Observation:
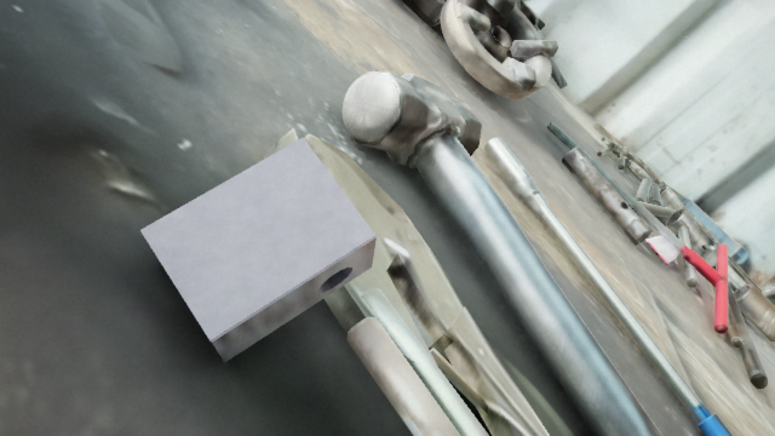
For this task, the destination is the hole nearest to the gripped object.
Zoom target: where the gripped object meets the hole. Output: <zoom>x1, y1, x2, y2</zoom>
<zoom>230, 226, 440, 436</zoom>
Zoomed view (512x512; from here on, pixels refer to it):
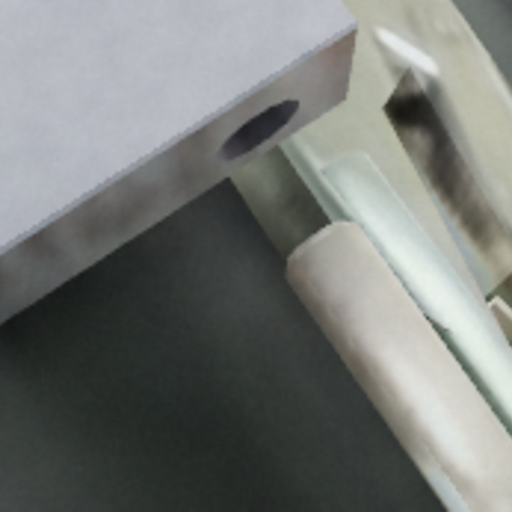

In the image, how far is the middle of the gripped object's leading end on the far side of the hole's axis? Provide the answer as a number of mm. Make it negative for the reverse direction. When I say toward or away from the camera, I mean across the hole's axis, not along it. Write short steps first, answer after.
Leading end at [315, 241], hole at [258, 130]
Gap along the axis ≈ 12.4 mm
Pushed straight in, it lands at [253, 154]
Its miss has a component of 17.0 px further from the camera
Scale that way ≈ 2.26 px/mm
Offset = 17.0 / 2.26 = 7.5 mm
Answer: +7.5

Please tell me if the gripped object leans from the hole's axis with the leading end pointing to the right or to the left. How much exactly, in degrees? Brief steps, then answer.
Leading end at [315, 241]
30 mm back along its center line: [473, 465]
If it were straight, that would be at [473, 464]
The difference has a component of 0.7 px to the left
At about 9.33 px/mm, that's 0.7 / 9.33 = 0.1 mm
Its back end leans asin(0.1 / 30) = 0° that way
Answer: 0 deg

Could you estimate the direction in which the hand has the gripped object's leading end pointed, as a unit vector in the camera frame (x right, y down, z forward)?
[-0.58, -0.77, 0.28]

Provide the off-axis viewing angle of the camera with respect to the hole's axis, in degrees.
75 deg

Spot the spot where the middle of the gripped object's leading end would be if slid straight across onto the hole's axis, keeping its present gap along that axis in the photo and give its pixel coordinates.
[321, 219]

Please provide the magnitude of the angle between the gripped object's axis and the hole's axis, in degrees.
0 deg
